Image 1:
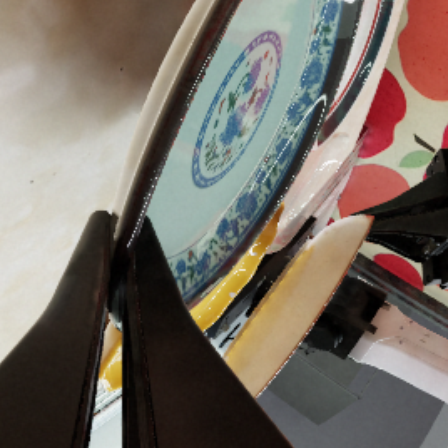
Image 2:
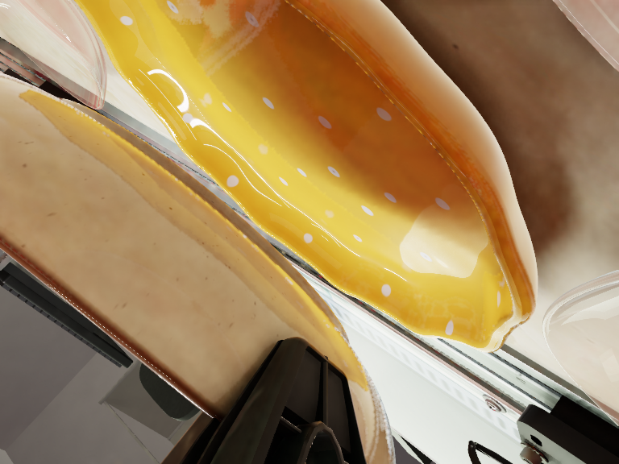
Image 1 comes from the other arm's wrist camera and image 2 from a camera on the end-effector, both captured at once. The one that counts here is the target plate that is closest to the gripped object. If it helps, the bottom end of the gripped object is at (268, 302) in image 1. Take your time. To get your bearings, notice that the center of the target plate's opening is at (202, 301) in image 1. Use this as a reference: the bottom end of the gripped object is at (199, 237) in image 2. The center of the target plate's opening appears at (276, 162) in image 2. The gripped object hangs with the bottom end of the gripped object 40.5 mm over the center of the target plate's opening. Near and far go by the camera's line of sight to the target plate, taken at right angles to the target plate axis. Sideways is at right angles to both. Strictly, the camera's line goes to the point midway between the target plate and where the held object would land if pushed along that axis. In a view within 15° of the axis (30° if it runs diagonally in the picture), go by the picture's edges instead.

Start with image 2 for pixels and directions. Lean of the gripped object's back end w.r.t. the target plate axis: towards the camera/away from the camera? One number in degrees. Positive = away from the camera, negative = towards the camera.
-2.8
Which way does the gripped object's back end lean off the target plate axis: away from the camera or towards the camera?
Towards
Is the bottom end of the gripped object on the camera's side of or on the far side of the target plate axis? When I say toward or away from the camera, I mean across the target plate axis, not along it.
Camera's side
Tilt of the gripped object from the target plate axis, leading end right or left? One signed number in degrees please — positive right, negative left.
-2.5
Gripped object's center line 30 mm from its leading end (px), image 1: (302, 323)
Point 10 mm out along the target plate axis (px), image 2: (256, 183)
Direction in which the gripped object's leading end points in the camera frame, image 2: [0.60, -0.75, 0.28]
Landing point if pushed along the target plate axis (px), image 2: (291, 139)
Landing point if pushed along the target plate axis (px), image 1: (225, 270)
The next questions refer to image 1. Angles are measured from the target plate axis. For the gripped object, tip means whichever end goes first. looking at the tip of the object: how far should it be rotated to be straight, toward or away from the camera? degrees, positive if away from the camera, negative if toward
+1.6°
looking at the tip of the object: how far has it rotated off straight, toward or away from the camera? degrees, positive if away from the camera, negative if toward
-1.6°
